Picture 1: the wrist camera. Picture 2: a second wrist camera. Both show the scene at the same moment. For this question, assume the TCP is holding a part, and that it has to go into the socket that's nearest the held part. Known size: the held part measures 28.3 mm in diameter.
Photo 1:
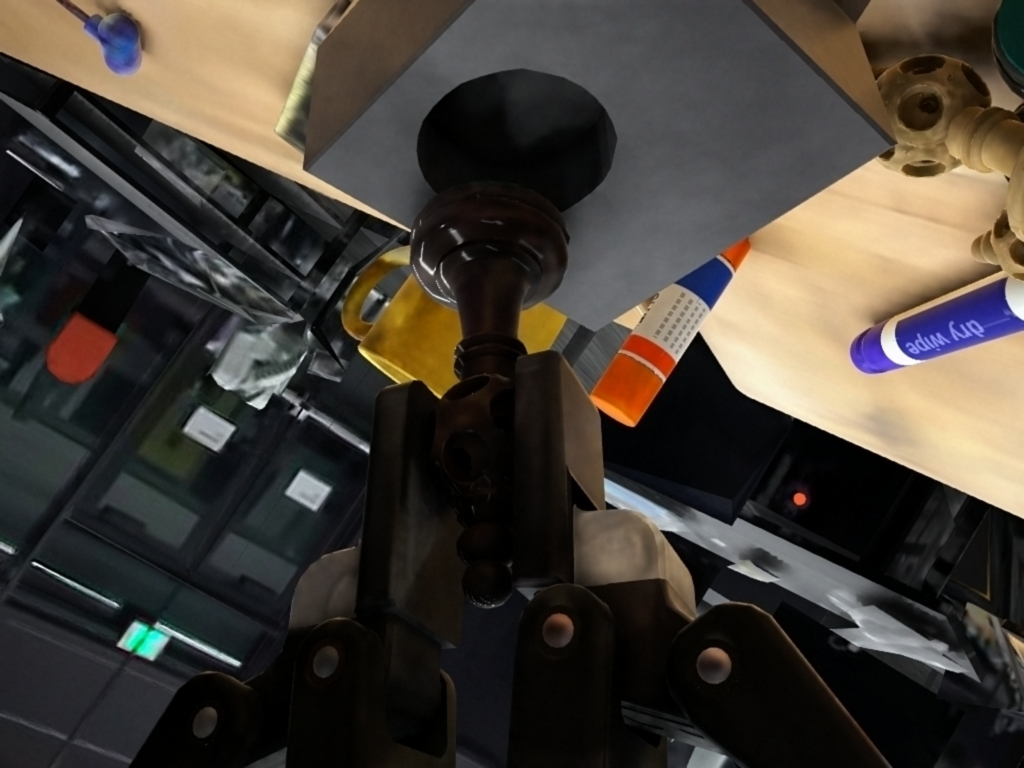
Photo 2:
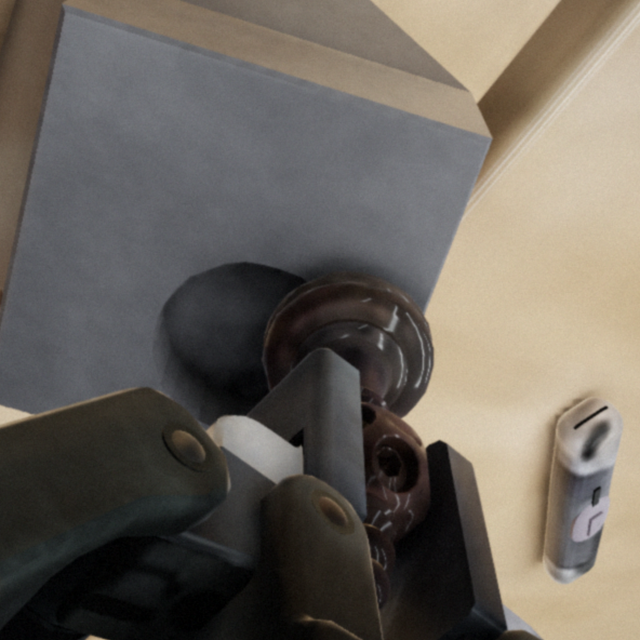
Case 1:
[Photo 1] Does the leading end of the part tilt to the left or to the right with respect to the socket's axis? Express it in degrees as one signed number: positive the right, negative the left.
1
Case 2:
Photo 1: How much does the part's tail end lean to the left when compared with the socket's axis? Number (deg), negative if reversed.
1
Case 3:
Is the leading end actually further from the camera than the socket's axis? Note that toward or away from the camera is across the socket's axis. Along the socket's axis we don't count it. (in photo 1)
yes
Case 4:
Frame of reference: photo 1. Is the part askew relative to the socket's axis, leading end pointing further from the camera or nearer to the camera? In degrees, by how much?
further, 1°
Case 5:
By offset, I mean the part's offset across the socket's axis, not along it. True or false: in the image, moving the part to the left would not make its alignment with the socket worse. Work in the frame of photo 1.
False
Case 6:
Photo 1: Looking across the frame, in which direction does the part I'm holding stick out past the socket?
To the left.
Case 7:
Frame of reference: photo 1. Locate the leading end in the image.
(489, 234)
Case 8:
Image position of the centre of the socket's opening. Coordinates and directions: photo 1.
(516, 151)
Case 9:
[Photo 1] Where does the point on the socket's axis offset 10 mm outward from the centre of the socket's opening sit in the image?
(518, 195)
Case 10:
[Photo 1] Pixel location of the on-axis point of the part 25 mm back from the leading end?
(490, 347)
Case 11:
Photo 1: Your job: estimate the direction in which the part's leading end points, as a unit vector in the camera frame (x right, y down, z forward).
[-0.02, -0.83, 0.55]
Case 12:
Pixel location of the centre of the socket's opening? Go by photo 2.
(247, 351)
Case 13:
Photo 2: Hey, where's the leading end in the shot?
(347, 345)
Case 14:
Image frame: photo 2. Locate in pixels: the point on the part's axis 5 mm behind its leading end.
(347, 358)
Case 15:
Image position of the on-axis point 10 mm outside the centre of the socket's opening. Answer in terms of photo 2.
(243, 377)
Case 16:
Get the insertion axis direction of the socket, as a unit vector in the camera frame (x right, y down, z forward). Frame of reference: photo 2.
[0.03, -0.44, 0.90]
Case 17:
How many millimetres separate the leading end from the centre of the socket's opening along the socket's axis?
3.0 mm
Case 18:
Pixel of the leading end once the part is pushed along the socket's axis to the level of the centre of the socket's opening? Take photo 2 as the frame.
(347, 337)
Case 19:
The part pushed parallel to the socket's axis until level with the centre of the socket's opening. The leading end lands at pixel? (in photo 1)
(488, 222)
